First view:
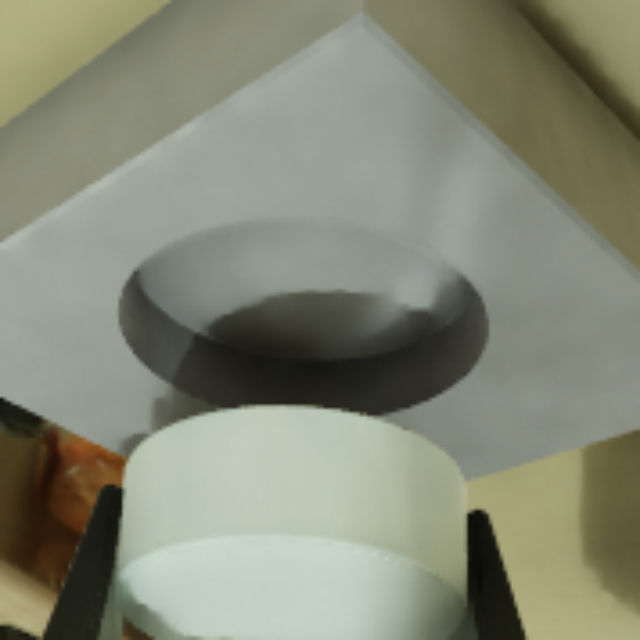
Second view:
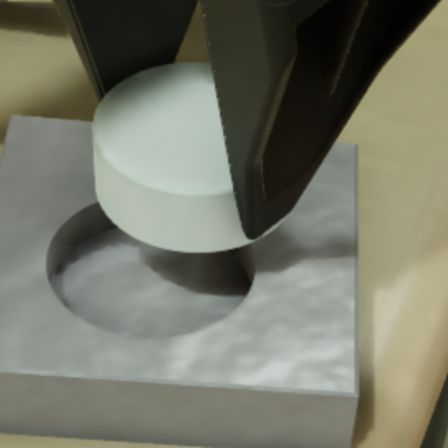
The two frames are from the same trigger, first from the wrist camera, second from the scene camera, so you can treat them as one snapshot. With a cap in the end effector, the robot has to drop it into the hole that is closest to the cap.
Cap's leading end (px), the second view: (197, 183)
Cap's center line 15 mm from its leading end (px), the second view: (197, 130)
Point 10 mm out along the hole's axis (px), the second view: (151, 229)
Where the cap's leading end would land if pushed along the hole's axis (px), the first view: (300, 386)
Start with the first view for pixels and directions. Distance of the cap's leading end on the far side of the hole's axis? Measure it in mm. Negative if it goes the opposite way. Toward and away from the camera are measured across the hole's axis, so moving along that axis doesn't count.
13
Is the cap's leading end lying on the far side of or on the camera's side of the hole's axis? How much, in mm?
Far side, 13 mm
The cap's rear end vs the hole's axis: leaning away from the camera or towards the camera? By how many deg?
Towards, 1.2°
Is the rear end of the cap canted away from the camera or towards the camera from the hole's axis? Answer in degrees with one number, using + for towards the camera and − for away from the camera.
1.2
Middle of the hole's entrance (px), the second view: (151, 261)
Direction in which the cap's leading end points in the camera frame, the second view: [-0.09, 0.66, 0.74]
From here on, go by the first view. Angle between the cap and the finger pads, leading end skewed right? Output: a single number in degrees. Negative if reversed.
0.1
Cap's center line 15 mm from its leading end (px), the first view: (288, 597)
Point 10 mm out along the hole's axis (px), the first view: (297, 402)
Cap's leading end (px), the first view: (294, 490)
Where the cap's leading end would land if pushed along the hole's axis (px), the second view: (195, 235)
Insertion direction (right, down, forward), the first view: [0.07, -0.90, 0.43]
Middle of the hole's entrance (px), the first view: (301, 333)
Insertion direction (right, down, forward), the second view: [-0.11, 0.67, 0.74]
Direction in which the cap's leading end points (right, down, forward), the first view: [0.06, -0.89, 0.45]
